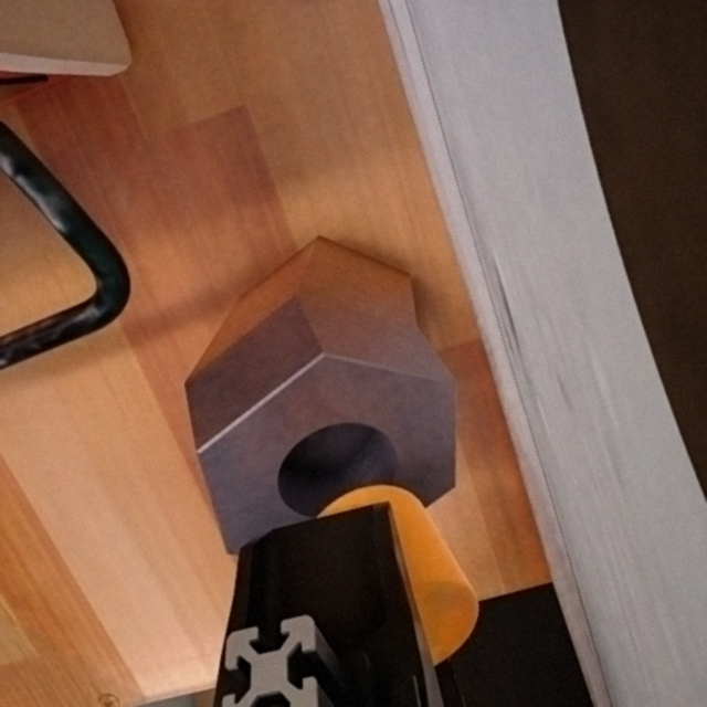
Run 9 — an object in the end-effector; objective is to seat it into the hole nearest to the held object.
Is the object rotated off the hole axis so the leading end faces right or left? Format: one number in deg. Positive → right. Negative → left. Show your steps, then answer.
Leading end at [364, 531]
10 mm back along its center line: [383, 569]
If it were straight, that would be at [380, 570]
The difference has a component of 2.5 px right
At about 5.23 px/mm, that's 2.5 / 5.23 = 0.5 mm
Its back end leans asin(0.5 / 10) = 3° that way, so its leading end points left
Final answer: -3
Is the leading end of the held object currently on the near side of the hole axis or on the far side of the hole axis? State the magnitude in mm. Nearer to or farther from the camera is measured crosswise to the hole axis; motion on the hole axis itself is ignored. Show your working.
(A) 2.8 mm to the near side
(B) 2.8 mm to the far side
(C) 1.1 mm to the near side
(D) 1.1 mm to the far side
Leading end at [364, 531], hole at [339, 472]
Gap along the axis ≈ 15.2 mm
Pushed straight in, it lands at [343, 480]
Its miss has a component of 8.9 px to the far side
Scale that way ≈ 3.14 px/mm
Offset = 8.9 / 3.14 = 2.8 mm
Final answer: B
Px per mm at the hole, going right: 4.6
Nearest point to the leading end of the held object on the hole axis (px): [360, 523]
